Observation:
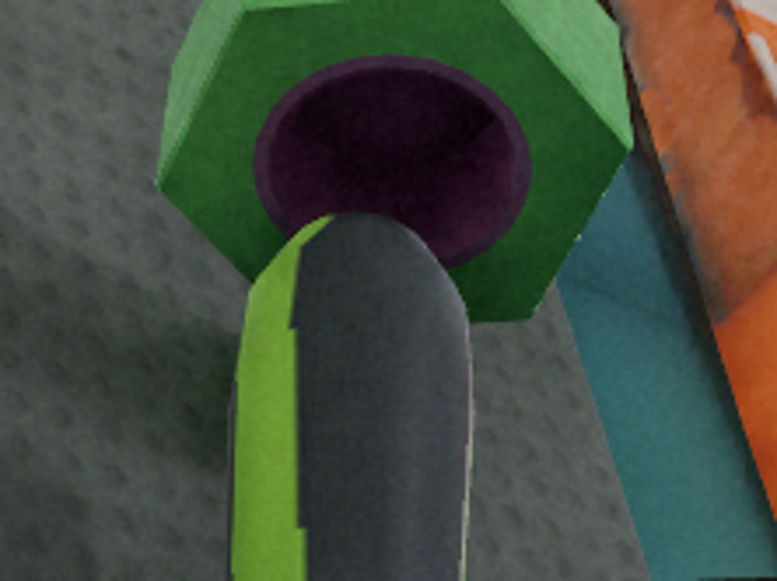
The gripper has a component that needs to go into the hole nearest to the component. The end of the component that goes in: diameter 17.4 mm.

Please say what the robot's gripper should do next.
Shift the component 2.6 mm right and 2.3 mm closer to the camera. Then push it straight in.
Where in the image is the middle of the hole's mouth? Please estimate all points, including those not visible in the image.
[391, 169]
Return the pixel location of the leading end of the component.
[357, 264]
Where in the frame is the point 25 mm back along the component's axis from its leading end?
[351, 502]
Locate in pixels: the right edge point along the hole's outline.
[517, 172]
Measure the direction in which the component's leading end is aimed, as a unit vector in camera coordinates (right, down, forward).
[0.06, -0.47, 0.88]
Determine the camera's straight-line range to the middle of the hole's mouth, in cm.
20.3 cm
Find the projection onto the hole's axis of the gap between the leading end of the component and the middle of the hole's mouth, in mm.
9.1 mm
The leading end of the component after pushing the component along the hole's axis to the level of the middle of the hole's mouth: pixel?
[358, 192]
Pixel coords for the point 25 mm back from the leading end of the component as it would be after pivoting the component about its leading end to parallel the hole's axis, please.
[351, 499]
